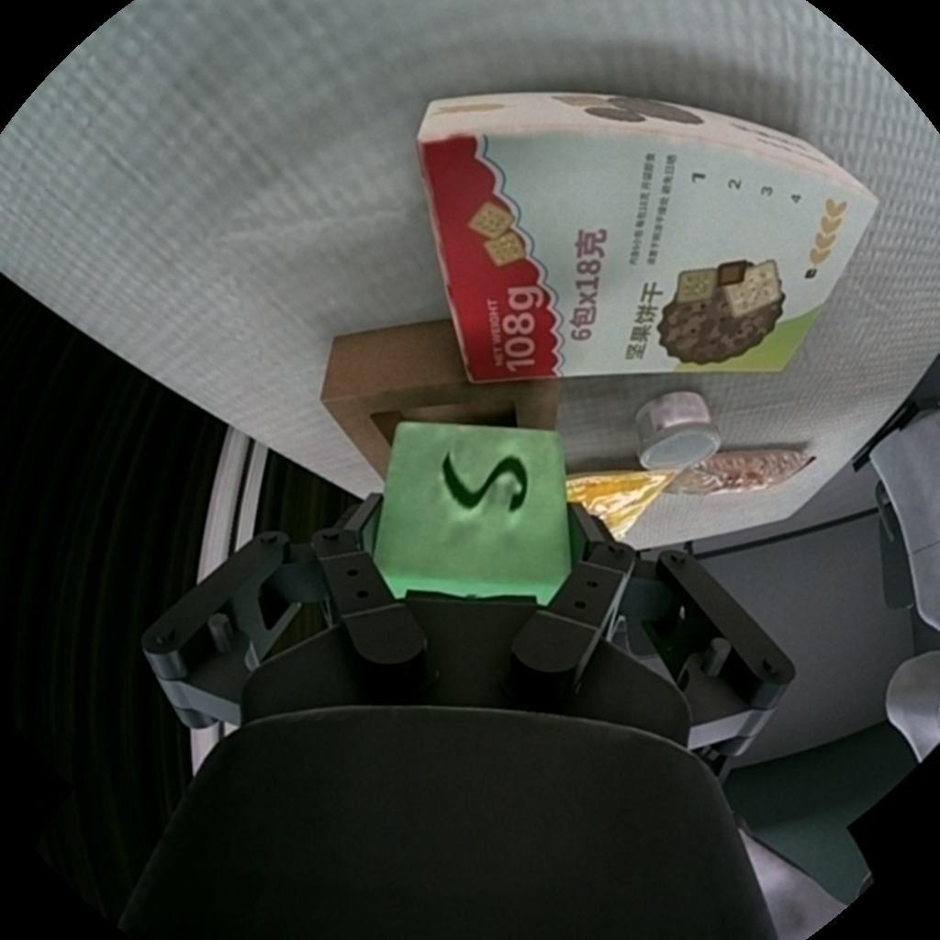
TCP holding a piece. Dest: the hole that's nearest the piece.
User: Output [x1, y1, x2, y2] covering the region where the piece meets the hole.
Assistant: [330, 220, 750, 640]
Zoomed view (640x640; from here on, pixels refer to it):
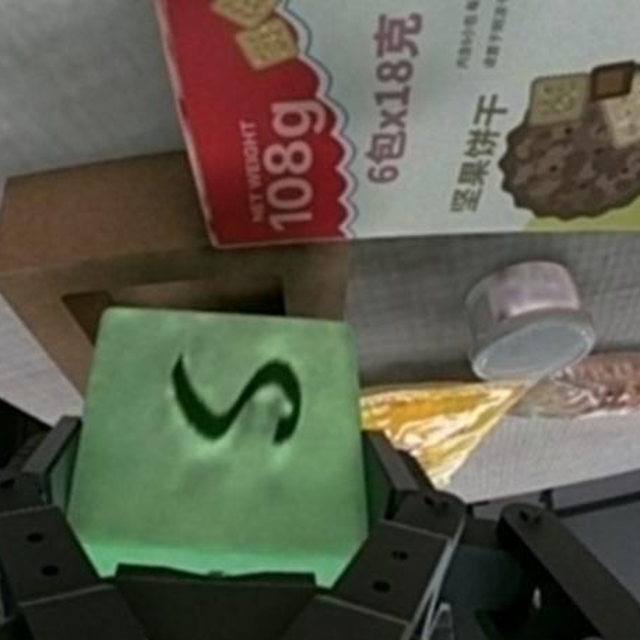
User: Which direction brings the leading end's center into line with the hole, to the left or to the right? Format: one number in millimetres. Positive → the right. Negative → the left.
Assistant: -12.5
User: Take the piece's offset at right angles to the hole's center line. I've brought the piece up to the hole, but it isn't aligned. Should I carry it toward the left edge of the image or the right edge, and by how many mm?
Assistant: The left edge, 12.5 mm
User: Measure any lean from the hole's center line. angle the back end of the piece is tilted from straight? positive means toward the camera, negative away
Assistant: +9.9°
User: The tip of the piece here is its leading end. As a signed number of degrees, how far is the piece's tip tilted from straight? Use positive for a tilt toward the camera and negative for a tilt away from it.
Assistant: -9.9°
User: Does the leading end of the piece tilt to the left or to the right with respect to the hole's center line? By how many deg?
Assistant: Right, 4.2°
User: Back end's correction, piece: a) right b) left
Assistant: a
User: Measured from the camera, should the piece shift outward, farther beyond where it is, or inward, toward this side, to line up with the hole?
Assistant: Outward
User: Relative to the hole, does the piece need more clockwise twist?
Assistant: No.
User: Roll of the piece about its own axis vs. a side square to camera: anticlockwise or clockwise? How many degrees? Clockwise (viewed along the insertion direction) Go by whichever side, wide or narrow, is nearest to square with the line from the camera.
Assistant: Clockwise, 1.4°
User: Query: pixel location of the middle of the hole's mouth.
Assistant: (187, 336)
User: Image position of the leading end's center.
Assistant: (225, 381)
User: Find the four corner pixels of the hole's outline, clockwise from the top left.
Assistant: (58, 295), (286, 271), (290, 370), (116, 384)
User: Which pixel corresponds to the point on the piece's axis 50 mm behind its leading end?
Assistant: (218, 527)
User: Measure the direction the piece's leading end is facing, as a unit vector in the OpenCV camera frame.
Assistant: [0.05, -0.82, 0.57]
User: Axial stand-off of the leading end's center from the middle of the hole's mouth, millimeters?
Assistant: 24.8 mm
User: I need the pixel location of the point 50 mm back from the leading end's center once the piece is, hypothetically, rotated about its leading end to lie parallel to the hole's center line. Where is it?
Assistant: (230, 535)
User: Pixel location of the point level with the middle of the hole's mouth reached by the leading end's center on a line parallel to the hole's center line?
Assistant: (223, 315)
